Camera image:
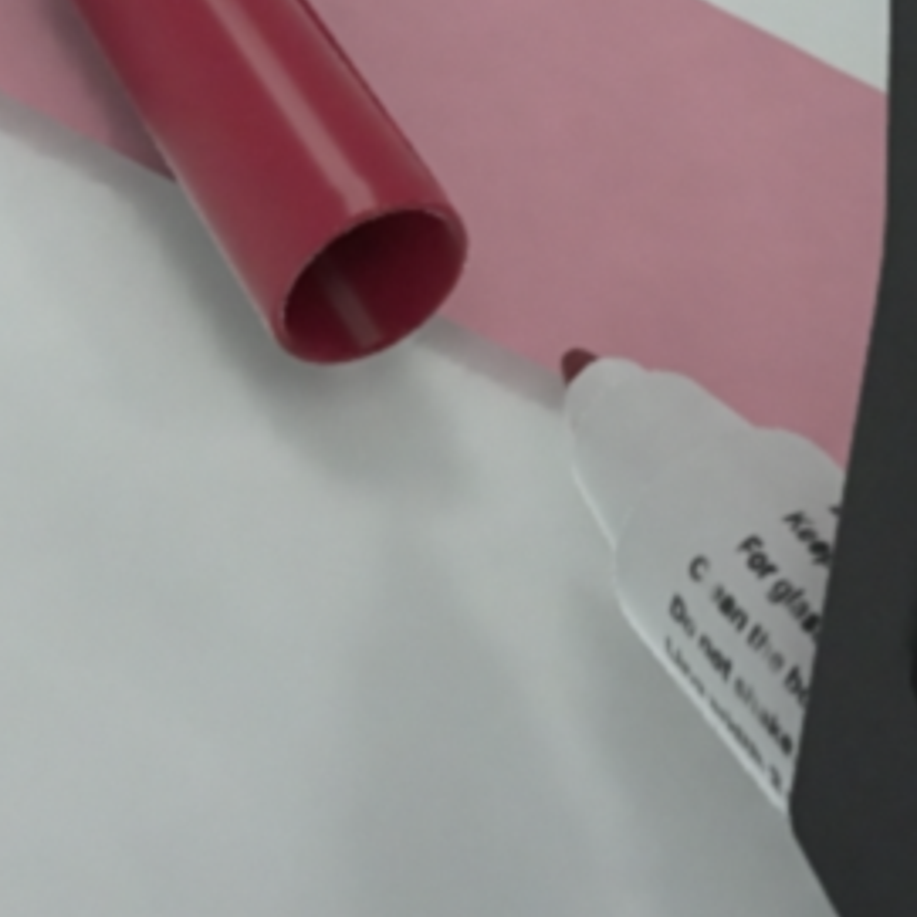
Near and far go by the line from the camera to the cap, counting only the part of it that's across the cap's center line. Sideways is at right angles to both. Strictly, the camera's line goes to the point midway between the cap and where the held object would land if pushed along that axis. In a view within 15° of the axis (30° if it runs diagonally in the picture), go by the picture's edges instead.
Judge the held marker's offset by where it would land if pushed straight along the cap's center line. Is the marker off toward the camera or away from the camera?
away from the camera

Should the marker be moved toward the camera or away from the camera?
toward the camera

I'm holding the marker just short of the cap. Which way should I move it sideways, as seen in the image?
Left.

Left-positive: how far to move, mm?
8.4 mm

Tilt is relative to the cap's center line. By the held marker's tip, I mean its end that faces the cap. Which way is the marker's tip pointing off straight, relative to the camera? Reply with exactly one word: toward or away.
away
